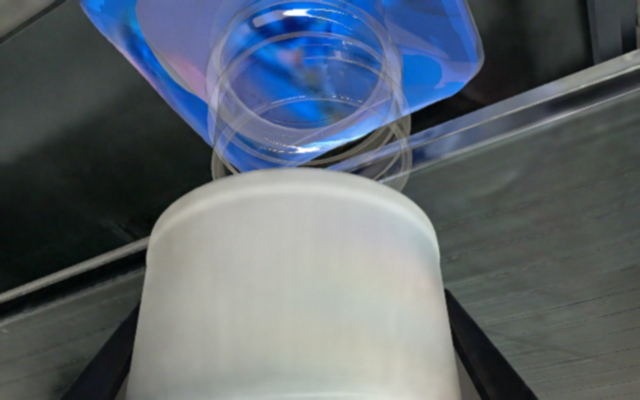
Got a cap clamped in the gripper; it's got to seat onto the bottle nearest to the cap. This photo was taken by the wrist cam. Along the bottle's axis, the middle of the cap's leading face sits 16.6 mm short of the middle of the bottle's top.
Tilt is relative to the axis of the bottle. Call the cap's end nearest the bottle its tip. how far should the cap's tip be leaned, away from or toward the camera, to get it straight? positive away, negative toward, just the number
+4°

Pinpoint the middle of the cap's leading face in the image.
(295, 258)

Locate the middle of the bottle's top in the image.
(312, 176)

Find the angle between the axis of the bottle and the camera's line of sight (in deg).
45

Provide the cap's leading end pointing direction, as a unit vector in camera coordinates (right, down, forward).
[-0.03, -0.79, 0.61]

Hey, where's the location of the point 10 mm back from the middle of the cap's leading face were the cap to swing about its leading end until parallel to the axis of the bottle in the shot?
(295, 320)

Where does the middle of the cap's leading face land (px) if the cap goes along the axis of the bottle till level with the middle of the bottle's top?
(294, 177)
